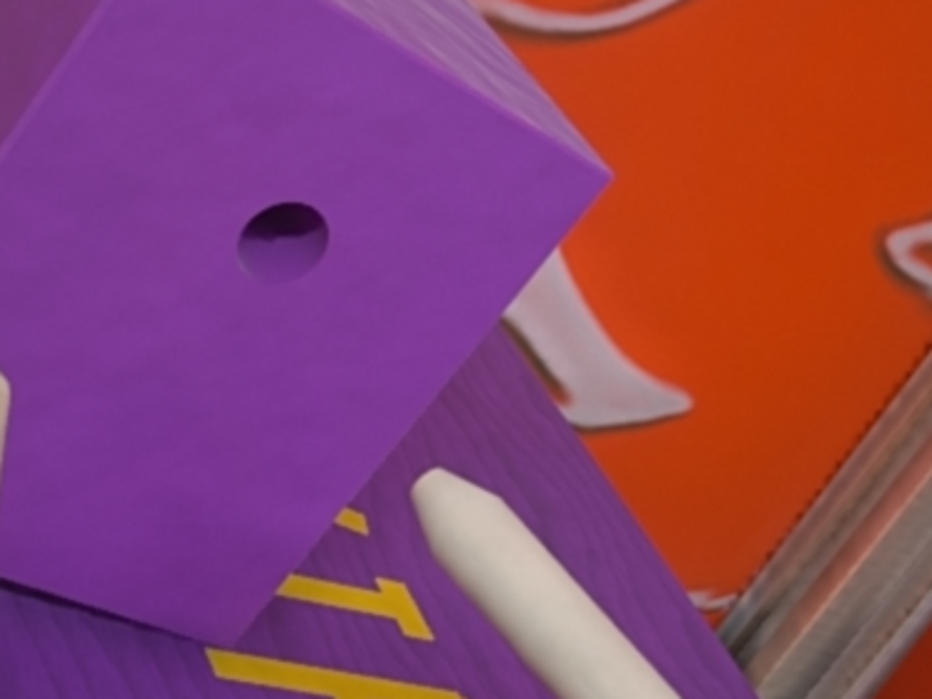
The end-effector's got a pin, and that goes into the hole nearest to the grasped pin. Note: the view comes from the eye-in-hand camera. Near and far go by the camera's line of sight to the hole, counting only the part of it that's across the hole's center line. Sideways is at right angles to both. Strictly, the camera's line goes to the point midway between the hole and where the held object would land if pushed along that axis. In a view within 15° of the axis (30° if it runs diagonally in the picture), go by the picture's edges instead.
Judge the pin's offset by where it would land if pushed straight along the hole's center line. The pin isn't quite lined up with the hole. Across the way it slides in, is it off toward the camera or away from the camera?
away
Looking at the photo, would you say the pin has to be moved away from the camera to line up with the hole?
No
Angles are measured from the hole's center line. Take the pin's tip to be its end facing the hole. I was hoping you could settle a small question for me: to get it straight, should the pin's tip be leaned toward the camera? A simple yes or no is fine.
No
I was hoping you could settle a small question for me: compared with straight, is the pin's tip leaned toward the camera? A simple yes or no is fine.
Yes
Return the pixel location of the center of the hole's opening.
(283, 243)
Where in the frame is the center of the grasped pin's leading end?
(425, 481)
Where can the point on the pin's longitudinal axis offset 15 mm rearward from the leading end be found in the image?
(530, 600)
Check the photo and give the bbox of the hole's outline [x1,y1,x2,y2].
[236, 202, 328, 284]
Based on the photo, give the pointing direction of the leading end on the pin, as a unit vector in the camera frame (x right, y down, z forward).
[-0.63, -0.70, 0.34]
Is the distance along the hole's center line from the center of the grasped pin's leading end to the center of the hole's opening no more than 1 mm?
no
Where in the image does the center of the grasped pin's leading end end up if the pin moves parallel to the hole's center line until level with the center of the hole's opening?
(314, 293)
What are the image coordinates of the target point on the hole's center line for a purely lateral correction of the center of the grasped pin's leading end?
(393, 430)
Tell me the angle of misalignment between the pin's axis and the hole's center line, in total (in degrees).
25°
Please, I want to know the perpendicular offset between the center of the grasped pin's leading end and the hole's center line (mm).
7.4 mm
